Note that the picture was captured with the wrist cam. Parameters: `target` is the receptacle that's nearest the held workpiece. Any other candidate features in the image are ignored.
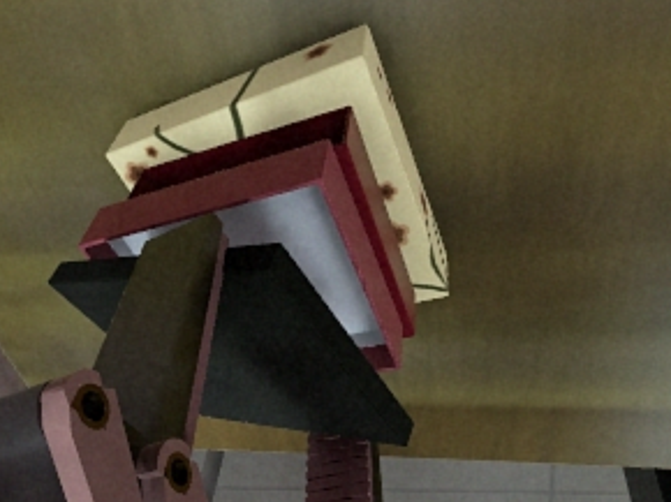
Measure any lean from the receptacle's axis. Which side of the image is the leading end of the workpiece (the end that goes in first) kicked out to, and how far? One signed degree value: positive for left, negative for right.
-9.6°

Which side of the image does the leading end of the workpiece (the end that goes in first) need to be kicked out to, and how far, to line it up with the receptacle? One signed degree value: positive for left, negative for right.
9.6°

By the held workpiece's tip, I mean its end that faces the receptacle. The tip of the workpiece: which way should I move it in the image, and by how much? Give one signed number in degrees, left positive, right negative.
9.6°

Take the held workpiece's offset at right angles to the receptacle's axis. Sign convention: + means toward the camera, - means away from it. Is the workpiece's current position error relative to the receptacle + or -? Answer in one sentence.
The error is +.

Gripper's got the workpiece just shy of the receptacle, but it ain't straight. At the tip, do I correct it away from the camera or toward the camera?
Away

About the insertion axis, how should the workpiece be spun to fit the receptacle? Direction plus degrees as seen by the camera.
CW 5.4°

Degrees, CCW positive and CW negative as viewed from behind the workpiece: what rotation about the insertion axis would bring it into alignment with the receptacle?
-5.4°
